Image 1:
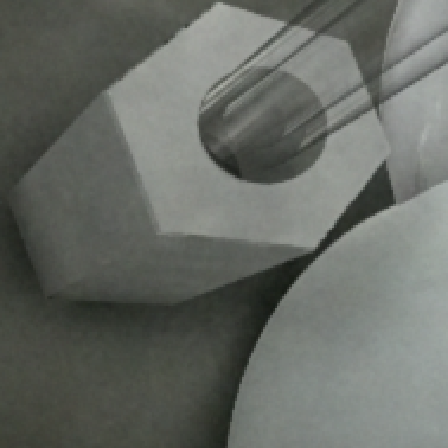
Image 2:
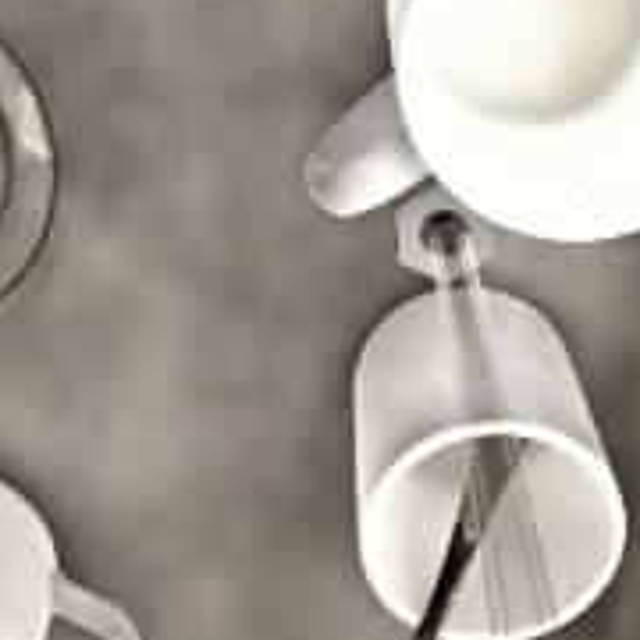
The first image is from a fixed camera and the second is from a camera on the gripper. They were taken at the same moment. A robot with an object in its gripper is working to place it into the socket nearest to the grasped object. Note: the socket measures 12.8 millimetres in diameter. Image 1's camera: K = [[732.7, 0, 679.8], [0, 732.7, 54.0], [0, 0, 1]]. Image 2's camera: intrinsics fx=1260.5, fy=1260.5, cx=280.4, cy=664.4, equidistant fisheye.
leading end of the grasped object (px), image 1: [255, 122]
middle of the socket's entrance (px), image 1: [266, 124]
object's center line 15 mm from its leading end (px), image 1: [319, 75]
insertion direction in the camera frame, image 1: [-0.74, 0.33, 0.59]
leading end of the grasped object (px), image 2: [449, 242]
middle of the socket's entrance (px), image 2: [444, 233]
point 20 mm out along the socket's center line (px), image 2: [451, 262]
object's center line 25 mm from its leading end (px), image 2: [457, 280]
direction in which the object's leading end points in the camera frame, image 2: [0.04, -0.65, 0.76]
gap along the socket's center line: 0.0020 m
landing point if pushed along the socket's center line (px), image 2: [448, 240]
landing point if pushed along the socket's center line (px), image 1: [247, 127]
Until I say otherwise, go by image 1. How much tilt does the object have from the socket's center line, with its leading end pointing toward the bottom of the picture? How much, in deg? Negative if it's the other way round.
1
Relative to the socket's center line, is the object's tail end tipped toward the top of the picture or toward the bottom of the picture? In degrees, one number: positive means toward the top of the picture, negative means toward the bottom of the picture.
1
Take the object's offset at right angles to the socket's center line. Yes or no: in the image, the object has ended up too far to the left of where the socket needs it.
Yes
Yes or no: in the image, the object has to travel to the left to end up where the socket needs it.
No
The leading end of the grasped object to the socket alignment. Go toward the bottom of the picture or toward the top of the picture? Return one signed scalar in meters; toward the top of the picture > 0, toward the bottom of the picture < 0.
0.0009
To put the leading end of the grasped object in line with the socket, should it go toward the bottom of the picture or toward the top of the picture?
up
